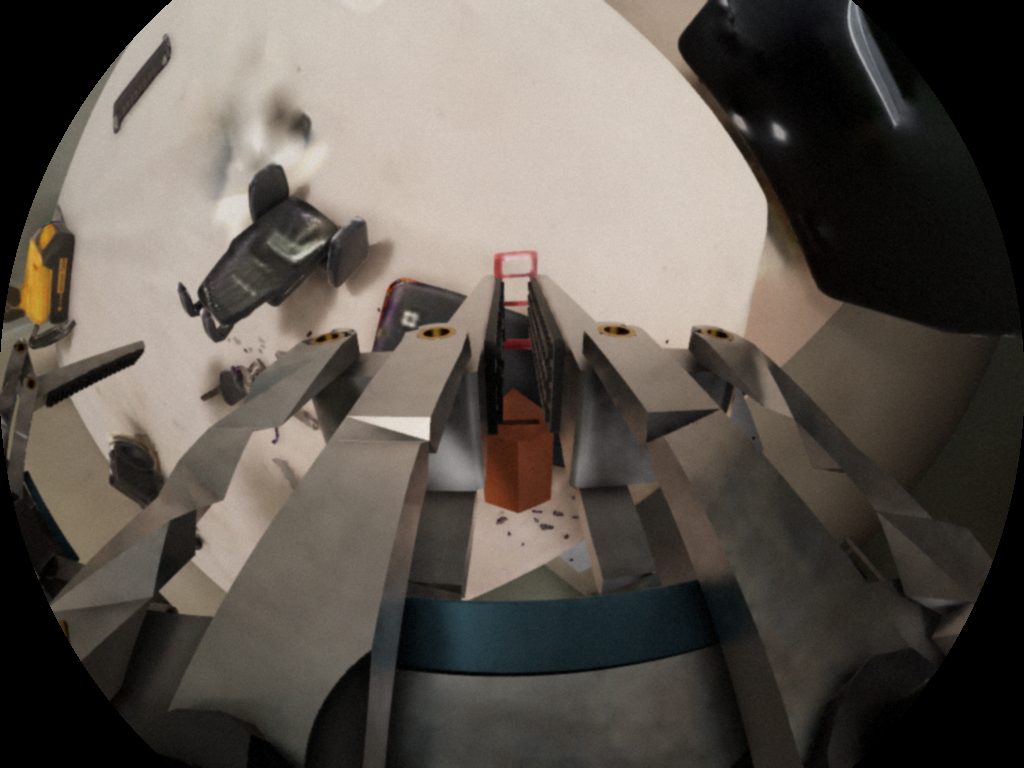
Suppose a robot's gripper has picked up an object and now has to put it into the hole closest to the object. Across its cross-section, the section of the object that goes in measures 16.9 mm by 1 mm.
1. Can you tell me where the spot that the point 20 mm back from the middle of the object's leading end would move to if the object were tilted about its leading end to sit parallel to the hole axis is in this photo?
[514, 300]

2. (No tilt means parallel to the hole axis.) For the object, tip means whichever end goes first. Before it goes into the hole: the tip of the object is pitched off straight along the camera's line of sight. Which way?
Away from the lens

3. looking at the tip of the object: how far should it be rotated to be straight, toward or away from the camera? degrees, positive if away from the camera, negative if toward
-8°

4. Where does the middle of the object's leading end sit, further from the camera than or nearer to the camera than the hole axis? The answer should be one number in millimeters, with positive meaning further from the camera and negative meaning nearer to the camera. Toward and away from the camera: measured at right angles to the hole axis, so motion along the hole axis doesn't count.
-3.3

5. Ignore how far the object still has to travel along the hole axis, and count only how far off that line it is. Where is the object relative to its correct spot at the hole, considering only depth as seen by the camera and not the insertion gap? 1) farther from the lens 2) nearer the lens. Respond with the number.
2

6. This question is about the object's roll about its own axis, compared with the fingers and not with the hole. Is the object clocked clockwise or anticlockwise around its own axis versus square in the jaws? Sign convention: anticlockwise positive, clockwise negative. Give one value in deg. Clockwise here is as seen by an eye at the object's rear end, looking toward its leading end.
-4

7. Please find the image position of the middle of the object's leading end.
[515, 349]

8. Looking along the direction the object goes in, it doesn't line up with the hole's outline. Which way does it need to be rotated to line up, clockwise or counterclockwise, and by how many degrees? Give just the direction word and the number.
counterclockwise 5

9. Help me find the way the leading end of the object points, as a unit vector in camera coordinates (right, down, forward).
[0.03, 0.88, 0.46]

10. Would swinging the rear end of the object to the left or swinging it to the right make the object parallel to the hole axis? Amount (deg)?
1° right

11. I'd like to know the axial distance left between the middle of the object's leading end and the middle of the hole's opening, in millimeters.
34.0

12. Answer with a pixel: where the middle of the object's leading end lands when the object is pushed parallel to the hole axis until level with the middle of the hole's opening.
[516, 425]

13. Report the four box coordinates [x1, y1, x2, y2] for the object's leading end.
[495, 349, 535, 350]

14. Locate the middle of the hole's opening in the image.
[516, 422]

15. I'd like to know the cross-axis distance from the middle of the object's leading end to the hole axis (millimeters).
3.3
